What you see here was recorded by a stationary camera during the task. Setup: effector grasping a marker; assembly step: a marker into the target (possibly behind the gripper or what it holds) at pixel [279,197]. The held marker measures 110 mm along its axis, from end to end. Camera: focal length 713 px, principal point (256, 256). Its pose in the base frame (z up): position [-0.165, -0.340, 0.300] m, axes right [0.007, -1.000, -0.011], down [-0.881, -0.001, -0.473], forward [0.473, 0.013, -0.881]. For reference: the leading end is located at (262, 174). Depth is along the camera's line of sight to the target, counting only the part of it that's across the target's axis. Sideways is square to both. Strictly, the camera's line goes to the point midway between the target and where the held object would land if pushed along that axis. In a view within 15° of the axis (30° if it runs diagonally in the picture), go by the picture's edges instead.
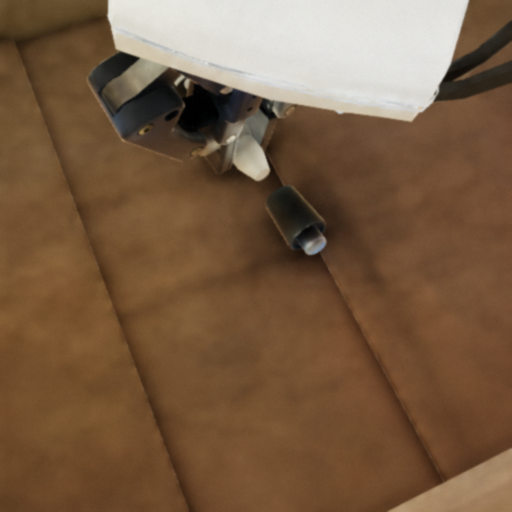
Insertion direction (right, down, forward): [0.52, 0.75, -0.42]
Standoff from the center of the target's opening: 14.4 mm
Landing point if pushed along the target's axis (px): (279, 197)

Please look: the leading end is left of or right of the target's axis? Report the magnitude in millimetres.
0.0 mm

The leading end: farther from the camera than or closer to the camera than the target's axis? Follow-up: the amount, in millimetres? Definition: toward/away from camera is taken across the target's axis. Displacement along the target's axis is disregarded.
0.2 mm closer

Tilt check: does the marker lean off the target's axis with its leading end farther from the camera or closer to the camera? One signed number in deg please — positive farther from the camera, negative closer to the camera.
6.4

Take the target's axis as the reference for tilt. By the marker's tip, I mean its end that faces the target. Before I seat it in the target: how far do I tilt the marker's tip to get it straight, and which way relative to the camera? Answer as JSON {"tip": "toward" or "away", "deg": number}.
{"tip": "toward", "deg": 6.4}

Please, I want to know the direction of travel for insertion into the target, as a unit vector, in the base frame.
[-0.85, -0.52, 0.01]

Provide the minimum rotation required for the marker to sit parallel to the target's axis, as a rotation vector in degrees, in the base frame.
[-3, 5, -4]

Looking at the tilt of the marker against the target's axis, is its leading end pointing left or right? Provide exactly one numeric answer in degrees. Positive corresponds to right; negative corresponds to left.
1.9

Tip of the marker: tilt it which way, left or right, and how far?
1.9° to the left
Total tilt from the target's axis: 6.6°
